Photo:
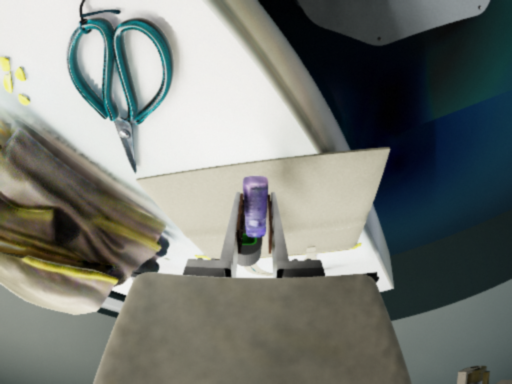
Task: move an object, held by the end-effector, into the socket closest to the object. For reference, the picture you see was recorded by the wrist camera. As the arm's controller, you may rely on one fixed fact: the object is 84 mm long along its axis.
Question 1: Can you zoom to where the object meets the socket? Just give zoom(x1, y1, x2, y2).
zoom(210, 180, 310, 280)
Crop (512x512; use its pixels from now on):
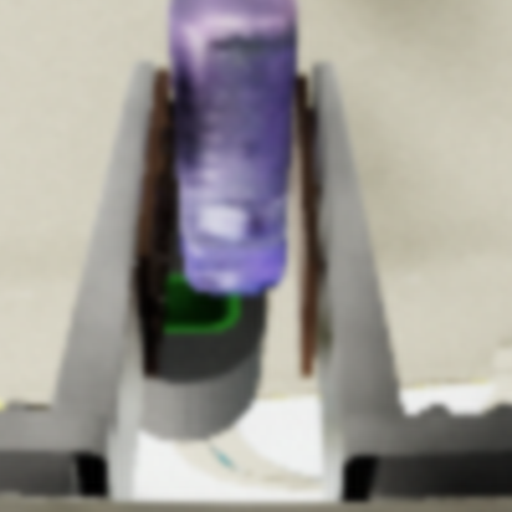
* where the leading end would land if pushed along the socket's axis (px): (232,324)
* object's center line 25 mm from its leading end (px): (234,209)

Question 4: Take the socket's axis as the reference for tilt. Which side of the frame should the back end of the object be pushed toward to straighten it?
Right

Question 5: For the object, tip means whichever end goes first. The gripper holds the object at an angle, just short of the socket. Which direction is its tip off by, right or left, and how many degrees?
Right, 2 degrees

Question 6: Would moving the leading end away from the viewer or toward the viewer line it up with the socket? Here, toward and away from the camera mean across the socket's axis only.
away

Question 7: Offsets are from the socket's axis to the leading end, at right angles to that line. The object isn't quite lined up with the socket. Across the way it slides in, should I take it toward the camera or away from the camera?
away

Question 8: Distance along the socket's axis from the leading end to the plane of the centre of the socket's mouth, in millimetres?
Hard to tell at this size: roughly 18 to 47 mm. A closer look would settle it.

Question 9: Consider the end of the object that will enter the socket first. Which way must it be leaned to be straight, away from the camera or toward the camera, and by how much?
Away from the camera, 4°

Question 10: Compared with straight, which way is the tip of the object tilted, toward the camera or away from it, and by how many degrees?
Toward the camera, 4°
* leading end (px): (235,274)
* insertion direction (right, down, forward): [-0.03, 0.59, 0.81]

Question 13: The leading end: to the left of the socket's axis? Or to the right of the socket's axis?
right

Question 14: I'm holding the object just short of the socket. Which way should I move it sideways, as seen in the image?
Left.
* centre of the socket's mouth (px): (181,302)
